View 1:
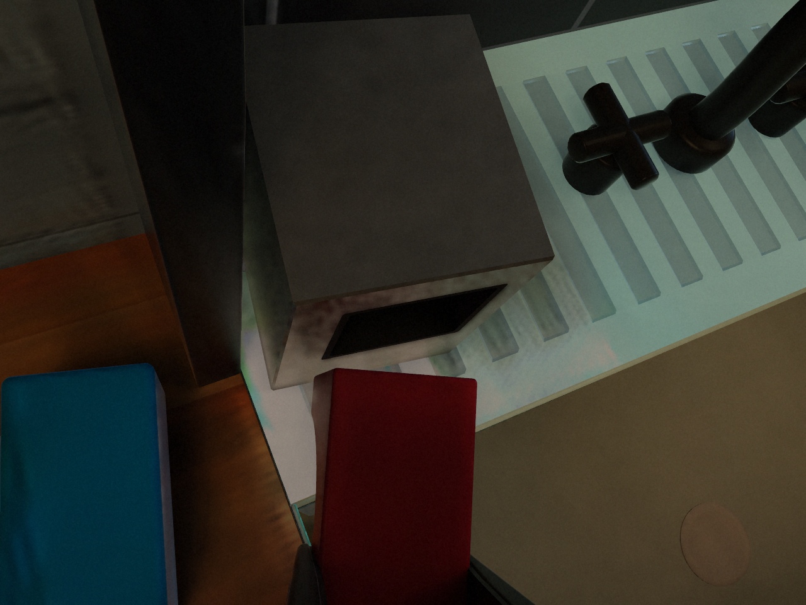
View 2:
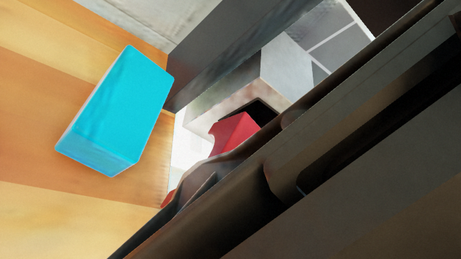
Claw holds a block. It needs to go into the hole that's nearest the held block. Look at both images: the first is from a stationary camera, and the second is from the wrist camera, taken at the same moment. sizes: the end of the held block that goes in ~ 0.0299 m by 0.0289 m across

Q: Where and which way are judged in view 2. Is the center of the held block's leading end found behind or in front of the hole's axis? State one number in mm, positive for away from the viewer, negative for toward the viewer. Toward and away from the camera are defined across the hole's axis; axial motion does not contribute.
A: -2.0
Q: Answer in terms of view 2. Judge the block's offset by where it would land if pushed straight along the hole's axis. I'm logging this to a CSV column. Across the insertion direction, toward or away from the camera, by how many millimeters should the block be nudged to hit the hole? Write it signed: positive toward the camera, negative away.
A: -2.0
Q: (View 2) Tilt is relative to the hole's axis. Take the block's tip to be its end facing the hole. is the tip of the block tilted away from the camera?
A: yes
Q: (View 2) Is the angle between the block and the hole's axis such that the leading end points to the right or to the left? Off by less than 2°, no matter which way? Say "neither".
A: right
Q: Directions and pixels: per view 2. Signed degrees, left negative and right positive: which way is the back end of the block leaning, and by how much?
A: -19°
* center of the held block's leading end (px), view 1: x=390, y=376
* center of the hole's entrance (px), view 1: x=408, y=324
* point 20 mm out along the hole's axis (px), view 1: x=433, y=412
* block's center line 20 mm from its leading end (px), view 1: x=384, y=470
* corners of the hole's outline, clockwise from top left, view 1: x=350, y=315, x=498, y=287, x=453, y=331, x=328, y=356
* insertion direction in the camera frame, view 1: [-0.26, -0.93, 0.27]
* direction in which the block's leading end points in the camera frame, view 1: [0.06, -0.98, 0.18]
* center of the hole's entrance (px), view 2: x=256, y=123
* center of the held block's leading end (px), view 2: x=244, y=134
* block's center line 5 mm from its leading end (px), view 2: x=241, y=140
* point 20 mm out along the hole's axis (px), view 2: x=255, y=151
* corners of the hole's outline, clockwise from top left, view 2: x=220, y=120, x=257, y=99, x=292, y=125, x=255, y=142
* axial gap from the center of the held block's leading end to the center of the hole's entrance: 10.0 mm
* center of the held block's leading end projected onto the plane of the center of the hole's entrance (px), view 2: x=245, y=120
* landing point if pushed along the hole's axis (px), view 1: x=379, y=333
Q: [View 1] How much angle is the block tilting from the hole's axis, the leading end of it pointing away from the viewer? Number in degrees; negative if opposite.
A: -5
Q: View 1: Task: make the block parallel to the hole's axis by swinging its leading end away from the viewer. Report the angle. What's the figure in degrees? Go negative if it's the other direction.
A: 5
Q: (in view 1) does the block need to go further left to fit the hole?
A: no
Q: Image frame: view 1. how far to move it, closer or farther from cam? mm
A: closer, 1.3 mm
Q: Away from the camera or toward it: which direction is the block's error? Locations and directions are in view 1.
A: Away from the camera.
